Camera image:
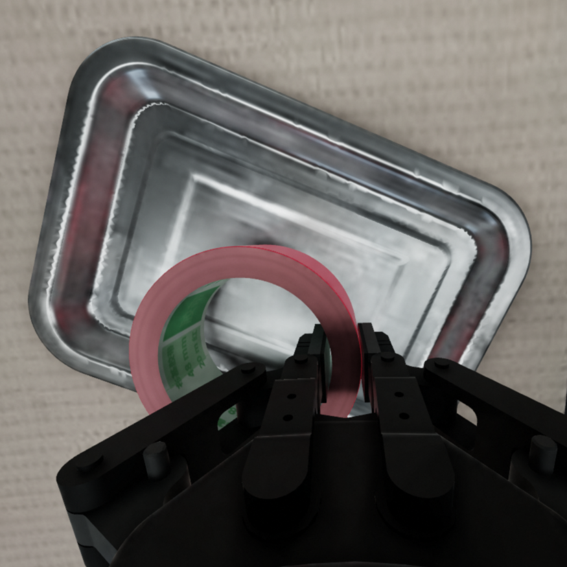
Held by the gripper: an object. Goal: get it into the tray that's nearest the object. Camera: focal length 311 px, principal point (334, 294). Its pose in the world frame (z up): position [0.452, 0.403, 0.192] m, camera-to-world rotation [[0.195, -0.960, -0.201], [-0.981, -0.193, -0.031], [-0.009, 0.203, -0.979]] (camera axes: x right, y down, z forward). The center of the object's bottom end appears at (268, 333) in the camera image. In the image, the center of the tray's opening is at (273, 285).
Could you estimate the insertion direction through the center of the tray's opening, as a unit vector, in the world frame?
[0.00, 0.00, -1.00]
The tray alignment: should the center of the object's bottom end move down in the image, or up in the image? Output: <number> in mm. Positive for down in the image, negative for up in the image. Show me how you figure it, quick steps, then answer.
Leading end at (268, 333), tray at (273, 285)
Gap along the axis ≈ 2.6 mm
Pushed straight in, it lands at (269, 332)
Its miss has a component of 46.2 px down in the image
Scale that way ≈ 1.68 px/mm
Offset = 46.2 / 1.68 = 27.5 mm
Final answer: -27.5
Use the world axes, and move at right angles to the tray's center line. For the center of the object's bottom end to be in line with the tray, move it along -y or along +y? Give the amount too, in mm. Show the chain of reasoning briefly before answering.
Move right ≈ 3.2 mm, along [0.20, -0.98, 0.00]
Move down in the image ≈ -27.4 mm, along [-0.98, -0.20, 0.00]
y: 3.2 × -0.98 + -27.4 × -0.2 = 2.3 mm
Final answer: +y, 2.3 mm
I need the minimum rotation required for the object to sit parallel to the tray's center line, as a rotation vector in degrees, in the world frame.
[1, -2, 0]
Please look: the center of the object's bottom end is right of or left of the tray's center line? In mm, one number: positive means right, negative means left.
-3.2
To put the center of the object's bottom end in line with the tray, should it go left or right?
right
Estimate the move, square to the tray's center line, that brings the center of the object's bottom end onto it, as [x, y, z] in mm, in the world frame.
[27.5, 2.3, 0.0]
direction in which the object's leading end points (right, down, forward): [0.02, -0.17, 0.99]
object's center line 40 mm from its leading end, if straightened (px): (249, 362)
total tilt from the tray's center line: 2°
